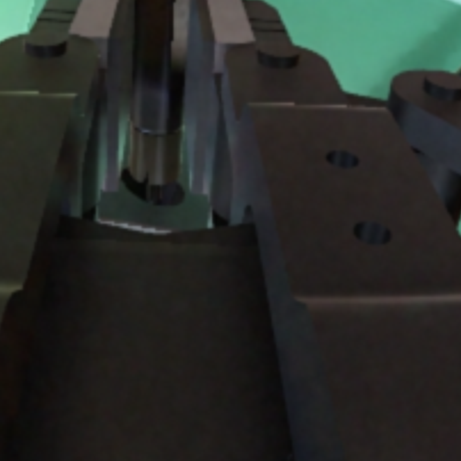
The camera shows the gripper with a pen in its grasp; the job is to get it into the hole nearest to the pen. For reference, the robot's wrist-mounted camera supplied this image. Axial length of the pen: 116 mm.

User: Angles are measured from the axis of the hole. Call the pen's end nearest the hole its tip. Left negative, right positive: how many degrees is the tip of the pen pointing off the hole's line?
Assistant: 15°
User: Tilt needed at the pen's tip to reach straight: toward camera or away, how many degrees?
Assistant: Toward, 5°
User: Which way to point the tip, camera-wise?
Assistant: Toward the camera.
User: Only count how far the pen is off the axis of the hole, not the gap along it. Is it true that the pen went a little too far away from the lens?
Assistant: No
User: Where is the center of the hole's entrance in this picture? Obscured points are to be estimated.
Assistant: (152, 185)
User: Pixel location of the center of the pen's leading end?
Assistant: (153, 202)
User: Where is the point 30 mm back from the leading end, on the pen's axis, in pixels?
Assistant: (160, 59)
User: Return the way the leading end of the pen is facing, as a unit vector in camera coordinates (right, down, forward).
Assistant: [-0.05, 0.88, 0.47]
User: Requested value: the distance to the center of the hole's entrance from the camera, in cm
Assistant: 14.4 cm
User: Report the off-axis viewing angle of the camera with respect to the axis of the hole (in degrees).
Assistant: 58 degrees
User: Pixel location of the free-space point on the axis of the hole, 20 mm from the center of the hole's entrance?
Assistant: (185, 100)
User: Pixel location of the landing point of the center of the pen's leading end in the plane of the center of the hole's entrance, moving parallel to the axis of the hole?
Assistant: (152, 205)
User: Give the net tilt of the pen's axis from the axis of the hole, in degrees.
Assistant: 16 degrees
